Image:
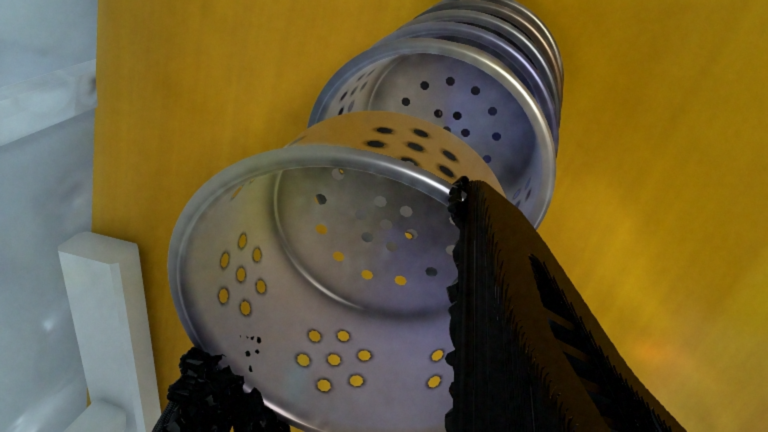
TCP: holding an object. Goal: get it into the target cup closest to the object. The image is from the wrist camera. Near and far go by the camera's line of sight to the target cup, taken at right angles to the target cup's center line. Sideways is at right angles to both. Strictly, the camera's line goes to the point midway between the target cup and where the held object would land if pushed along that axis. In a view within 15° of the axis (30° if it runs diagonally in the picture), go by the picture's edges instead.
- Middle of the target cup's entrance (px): (422, 170)
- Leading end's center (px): (386, 223)
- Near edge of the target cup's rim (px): (484, 69)
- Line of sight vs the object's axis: 35 degrees
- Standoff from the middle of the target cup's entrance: 33.9 mm
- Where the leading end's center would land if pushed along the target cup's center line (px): (419, 170)
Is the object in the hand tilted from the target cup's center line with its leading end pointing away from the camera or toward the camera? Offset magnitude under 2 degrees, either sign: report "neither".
Toward
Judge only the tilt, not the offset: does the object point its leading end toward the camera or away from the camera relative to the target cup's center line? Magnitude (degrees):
3 degrees toward
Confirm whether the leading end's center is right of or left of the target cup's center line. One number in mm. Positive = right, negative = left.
-0.8
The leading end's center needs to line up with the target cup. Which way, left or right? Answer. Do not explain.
Right
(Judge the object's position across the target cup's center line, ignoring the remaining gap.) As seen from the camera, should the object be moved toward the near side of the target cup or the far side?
near
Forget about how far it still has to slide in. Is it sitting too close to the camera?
No
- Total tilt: 7 degrees
